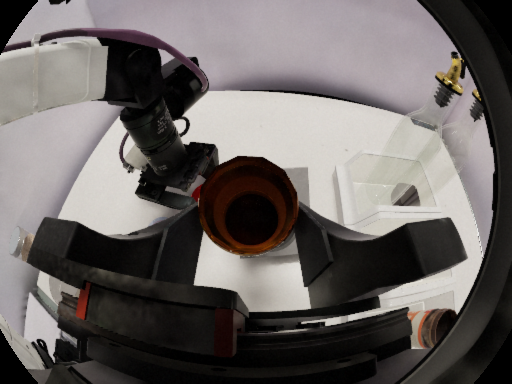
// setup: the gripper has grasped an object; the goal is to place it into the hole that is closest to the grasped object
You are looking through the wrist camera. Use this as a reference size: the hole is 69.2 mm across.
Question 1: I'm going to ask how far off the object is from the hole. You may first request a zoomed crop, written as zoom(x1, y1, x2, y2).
zoom(130, 140, 340, 350)
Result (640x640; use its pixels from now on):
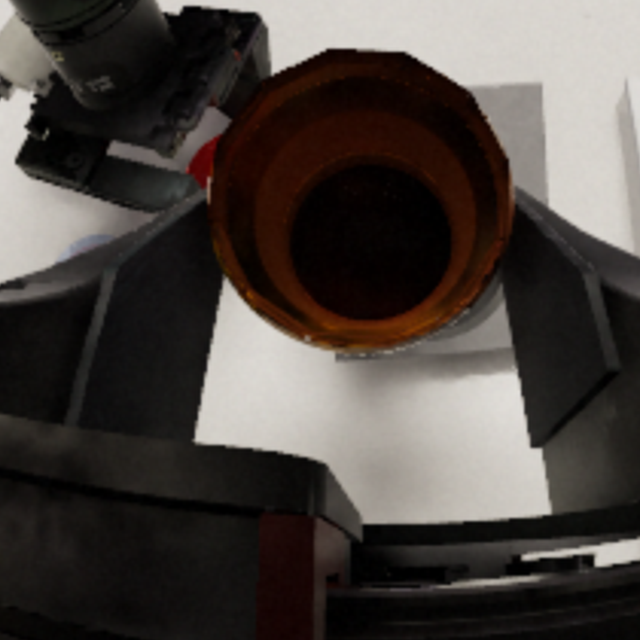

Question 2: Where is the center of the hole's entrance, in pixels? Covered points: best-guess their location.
(431, 258)

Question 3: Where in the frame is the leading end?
(371, 244)

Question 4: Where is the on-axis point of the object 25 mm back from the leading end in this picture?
(369, 240)

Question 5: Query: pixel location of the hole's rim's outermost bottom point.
(430, 330)

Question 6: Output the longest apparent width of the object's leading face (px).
149

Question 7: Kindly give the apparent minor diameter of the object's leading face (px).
147

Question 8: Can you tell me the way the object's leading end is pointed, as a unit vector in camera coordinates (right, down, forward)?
[0.00, 0.21, 0.98]

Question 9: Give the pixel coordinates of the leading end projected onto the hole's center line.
(435, 267)

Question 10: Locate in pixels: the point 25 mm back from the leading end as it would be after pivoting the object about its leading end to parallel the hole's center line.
(369, 257)

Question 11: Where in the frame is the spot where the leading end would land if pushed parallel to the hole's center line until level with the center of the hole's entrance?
(371, 236)

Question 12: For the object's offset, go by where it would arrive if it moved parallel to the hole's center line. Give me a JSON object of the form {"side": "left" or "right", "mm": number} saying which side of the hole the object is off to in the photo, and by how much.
{"side": "left", "mm": 27}

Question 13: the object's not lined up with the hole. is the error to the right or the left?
to the left

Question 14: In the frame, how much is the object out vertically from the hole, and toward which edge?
10 mm, toward the top edge

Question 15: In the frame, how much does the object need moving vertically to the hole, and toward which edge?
10 mm, toward the bottom edge

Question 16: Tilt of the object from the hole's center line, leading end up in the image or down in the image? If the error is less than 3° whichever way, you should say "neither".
Down

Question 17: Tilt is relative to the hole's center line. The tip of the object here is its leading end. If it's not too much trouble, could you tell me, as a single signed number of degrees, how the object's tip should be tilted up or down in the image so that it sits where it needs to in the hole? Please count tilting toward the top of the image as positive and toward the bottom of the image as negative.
+15.3°
